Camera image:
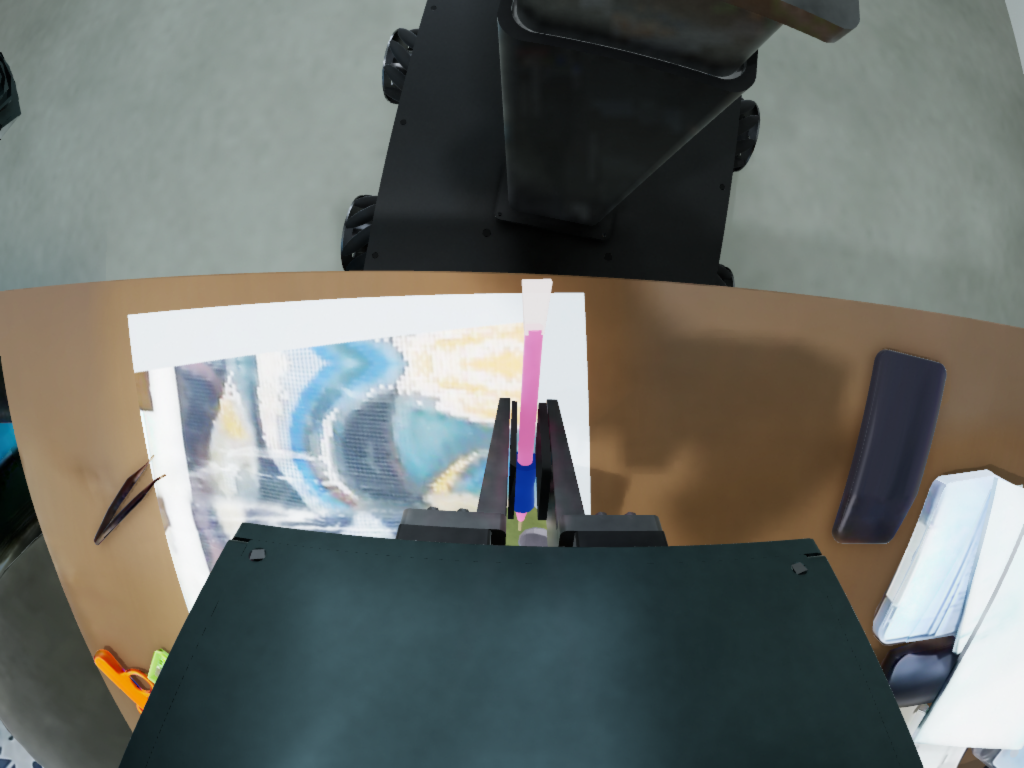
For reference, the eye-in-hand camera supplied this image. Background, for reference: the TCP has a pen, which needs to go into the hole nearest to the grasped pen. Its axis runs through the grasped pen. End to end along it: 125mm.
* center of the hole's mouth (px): (536, 541)
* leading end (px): (520, 529)
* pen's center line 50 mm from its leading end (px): (525, 453)
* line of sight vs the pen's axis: 37 degrees
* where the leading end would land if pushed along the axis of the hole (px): (518, 546)
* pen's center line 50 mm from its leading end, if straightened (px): (525, 449)
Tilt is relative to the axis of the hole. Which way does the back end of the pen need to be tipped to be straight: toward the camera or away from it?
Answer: The back end needs to be tipped away from the camera.
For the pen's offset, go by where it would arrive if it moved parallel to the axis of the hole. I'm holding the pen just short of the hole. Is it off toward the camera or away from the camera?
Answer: It's off toward the camera.
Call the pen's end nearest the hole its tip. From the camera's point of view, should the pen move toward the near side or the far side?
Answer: Toward the far side.
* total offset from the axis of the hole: 10 mm
